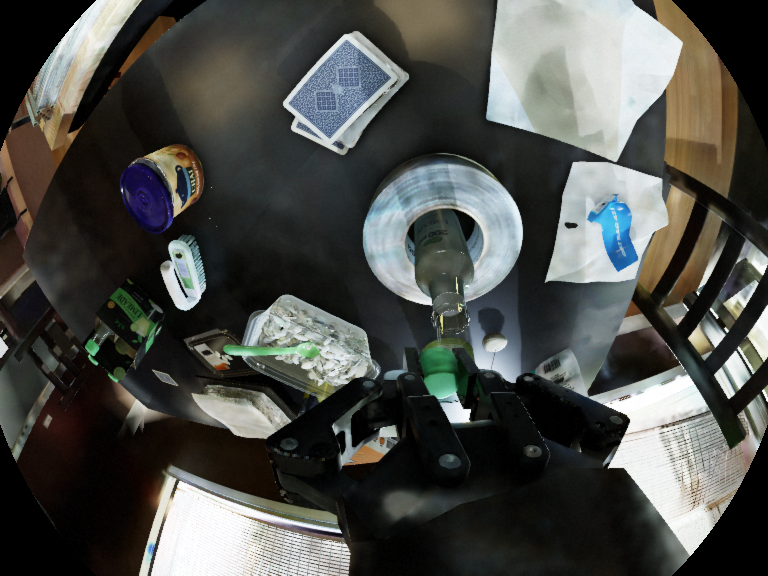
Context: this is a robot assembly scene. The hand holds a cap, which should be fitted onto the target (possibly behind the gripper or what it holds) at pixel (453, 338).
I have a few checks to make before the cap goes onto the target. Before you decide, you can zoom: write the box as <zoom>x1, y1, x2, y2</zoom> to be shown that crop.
<zoom>370, 310, 480, 420</zoom>
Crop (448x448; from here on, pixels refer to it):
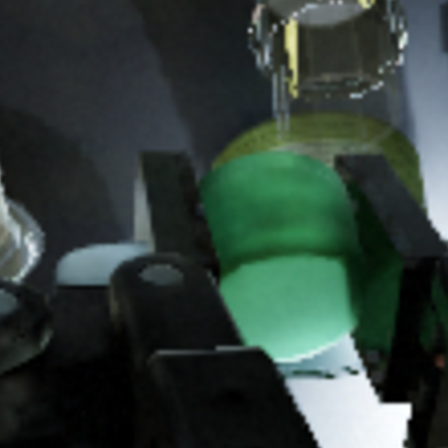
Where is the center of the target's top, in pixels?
(339, 116)
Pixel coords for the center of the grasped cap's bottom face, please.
(263, 214)
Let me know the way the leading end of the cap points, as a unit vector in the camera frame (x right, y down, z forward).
[0.01, -0.48, 0.88]
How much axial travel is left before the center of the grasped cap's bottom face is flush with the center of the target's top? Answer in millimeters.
14.9 mm
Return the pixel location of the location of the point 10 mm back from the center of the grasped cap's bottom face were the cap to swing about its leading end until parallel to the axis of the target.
(266, 271)
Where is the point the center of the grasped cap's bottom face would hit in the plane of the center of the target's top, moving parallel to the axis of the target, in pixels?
(260, 136)
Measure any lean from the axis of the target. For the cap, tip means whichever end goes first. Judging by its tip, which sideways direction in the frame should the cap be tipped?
Right
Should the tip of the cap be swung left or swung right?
It should be swung right.
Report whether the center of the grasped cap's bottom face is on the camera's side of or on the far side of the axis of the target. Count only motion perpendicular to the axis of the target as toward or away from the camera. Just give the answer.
far side
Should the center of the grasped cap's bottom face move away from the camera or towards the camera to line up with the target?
towards
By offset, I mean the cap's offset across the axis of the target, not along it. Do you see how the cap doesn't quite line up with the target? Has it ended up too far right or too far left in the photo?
It's ended up too far left.
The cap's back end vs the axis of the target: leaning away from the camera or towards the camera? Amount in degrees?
9° towards
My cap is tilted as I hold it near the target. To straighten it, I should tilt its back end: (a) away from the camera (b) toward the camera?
a
